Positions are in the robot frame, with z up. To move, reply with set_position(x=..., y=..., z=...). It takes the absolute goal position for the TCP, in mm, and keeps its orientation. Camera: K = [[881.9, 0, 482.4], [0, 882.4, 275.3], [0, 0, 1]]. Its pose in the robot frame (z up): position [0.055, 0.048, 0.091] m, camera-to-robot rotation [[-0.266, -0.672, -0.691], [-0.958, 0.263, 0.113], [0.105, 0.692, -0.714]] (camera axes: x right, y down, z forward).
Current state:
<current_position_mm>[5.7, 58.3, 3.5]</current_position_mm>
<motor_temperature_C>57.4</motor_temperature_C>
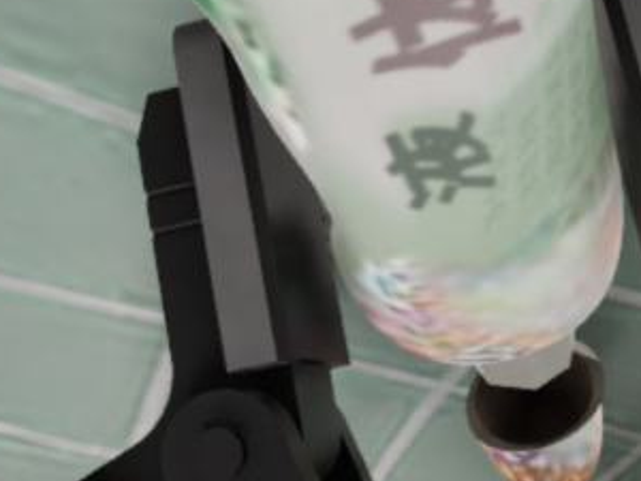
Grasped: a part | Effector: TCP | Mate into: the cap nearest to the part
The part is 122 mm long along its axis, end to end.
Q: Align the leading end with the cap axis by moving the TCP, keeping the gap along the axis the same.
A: set_position(x=5.7, y=59.8, z=6.1)
